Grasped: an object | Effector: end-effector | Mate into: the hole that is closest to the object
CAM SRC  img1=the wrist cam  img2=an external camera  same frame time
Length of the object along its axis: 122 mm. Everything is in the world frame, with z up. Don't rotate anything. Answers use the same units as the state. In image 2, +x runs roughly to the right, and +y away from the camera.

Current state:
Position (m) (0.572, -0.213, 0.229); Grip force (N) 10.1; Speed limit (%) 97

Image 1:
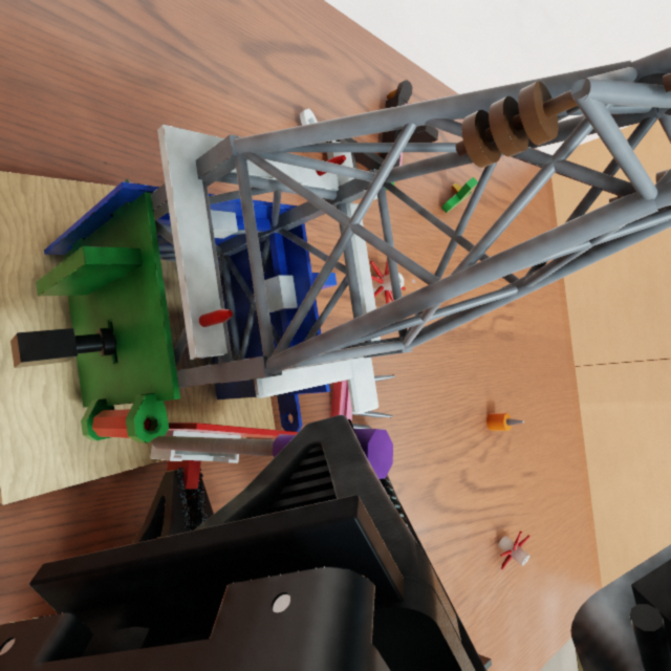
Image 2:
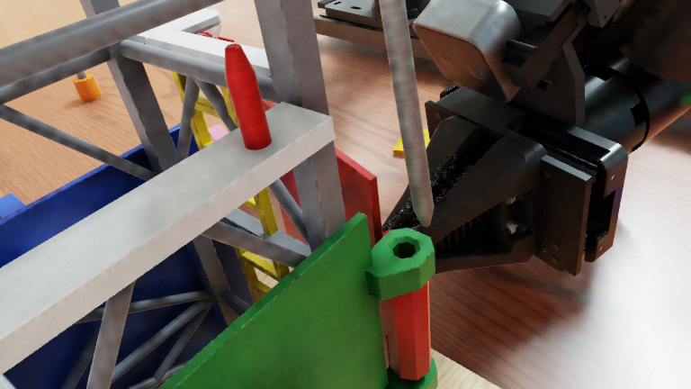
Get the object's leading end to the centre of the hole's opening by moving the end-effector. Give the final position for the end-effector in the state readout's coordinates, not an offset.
(0.565, -0.217, 0.225)
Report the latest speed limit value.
97%
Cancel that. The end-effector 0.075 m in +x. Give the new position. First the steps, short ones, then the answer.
Now at (0.572, -0.213, 0.229)
Move by (0.075, 0.000, 0.000)
x: 0.572 + 0.075 = 0.647
y: -0.213 + 0.000 = -0.213
z: 0.229 + 0.000 = 0.229
Answer: (0.647, -0.213, 0.229)
